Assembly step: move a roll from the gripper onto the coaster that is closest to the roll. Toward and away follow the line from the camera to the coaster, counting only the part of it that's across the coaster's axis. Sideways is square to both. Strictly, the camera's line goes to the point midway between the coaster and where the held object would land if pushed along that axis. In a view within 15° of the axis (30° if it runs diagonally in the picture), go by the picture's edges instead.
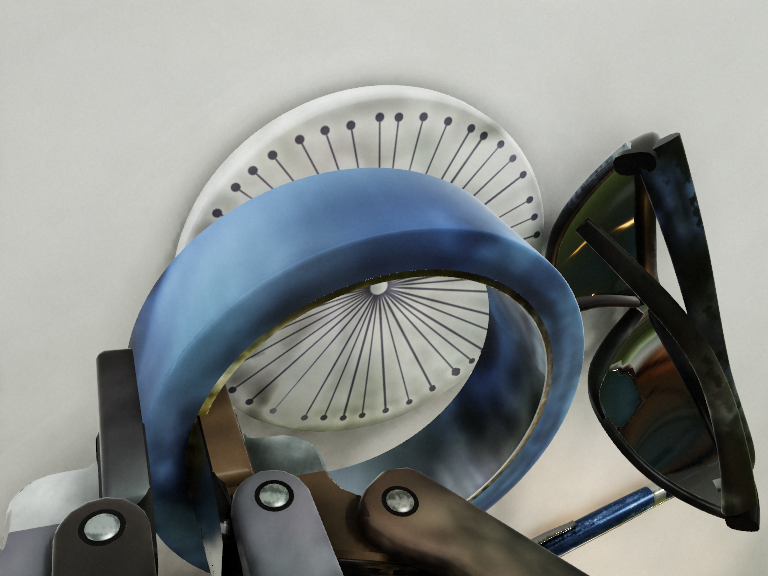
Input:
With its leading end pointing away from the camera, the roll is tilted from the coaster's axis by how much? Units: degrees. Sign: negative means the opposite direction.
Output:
-1

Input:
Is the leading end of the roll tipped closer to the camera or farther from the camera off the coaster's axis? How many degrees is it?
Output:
1° closer
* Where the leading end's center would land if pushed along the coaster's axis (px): (317, 304)
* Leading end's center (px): (345, 358)
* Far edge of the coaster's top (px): (439, 398)
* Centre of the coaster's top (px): (377, 287)
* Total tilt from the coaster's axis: 1°
